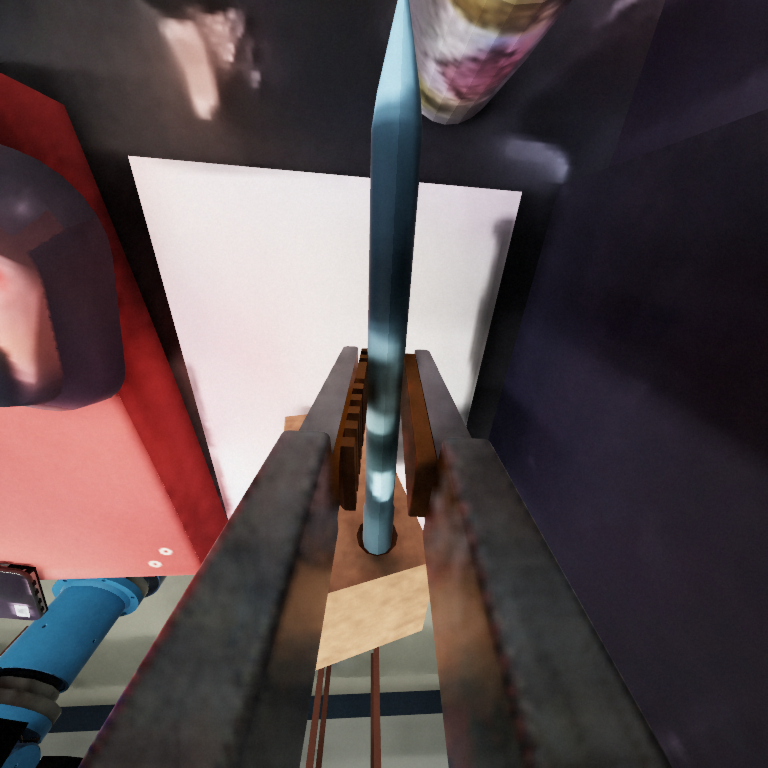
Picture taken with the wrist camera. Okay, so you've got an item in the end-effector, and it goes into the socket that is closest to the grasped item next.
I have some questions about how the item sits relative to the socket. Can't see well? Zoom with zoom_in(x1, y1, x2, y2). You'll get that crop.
zoom_in(300, 460, 460, 620)
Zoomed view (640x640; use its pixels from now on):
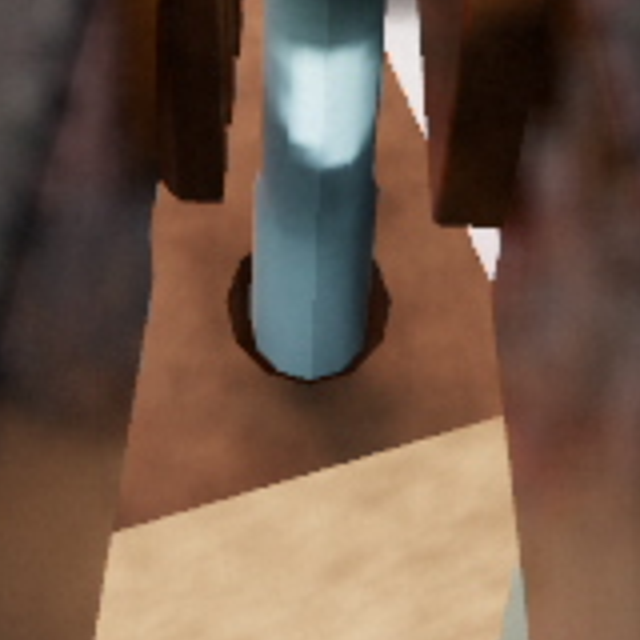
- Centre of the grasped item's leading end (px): [309, 329]
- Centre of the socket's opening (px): [308, 300]
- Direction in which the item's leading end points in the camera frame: [-0.04, 0.91, 0.42]
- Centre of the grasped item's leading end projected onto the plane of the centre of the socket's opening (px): [308, 342]
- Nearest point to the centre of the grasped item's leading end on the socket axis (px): [309, 287]
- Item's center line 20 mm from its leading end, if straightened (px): [317, 184]
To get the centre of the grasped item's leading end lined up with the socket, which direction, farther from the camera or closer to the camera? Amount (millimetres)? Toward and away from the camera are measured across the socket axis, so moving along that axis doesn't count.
4.3 mm farther
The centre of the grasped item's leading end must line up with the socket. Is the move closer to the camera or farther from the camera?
Farther
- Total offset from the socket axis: 4.3 mm
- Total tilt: 1°
